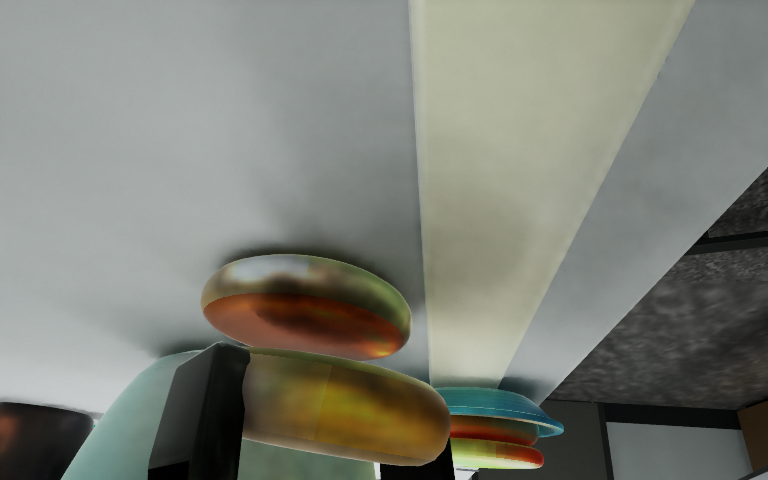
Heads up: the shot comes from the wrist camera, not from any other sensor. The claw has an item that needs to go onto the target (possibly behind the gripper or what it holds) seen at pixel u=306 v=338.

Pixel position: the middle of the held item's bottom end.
(337, 367)
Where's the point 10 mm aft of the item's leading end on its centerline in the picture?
(328, 408)
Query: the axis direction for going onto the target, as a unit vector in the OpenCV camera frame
[0.08, -0.87, 0.49]
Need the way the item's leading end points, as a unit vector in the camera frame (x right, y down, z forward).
[0.18, -0.91, 0.38]
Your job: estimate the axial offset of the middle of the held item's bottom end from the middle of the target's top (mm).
13.5
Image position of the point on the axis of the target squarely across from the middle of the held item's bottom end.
(299, 382)
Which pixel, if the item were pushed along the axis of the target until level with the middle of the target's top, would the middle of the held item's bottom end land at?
(343, 318)
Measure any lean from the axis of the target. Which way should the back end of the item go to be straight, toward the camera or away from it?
Toward the camera, by 7°.
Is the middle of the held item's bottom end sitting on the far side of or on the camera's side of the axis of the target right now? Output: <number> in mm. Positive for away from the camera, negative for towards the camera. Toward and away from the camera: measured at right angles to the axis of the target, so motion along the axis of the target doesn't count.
-24.1
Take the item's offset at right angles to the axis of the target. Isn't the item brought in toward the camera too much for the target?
Yes
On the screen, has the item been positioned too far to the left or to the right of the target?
It has been positioned too far to the right.
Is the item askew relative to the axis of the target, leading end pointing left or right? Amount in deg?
5° right
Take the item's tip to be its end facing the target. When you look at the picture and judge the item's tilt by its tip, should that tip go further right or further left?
The tip should go further left.
